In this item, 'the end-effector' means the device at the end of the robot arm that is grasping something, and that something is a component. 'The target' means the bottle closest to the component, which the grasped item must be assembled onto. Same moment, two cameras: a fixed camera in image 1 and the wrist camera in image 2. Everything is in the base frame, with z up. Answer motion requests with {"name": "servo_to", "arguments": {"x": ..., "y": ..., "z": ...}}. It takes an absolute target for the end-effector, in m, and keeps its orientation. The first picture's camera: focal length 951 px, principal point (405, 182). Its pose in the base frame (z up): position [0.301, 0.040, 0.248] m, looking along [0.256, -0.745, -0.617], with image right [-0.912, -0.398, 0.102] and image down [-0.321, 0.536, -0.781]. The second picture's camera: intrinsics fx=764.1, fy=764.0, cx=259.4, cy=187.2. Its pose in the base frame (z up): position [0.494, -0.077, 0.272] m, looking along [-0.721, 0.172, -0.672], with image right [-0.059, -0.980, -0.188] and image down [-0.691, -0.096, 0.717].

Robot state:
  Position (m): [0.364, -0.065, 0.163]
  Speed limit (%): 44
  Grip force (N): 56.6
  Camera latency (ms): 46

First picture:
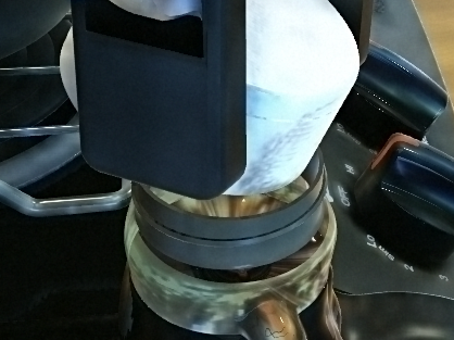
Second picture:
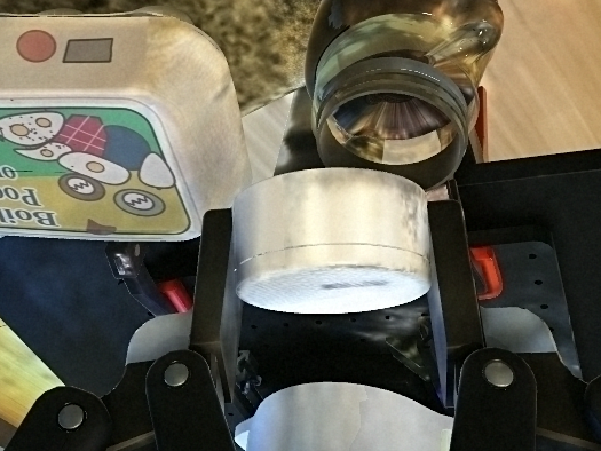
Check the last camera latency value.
46 ms

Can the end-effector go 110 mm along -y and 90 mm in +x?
{"name": "servo_to", "arguments": {"x": 0.454, "y": -0.175, "z": 0.163}}
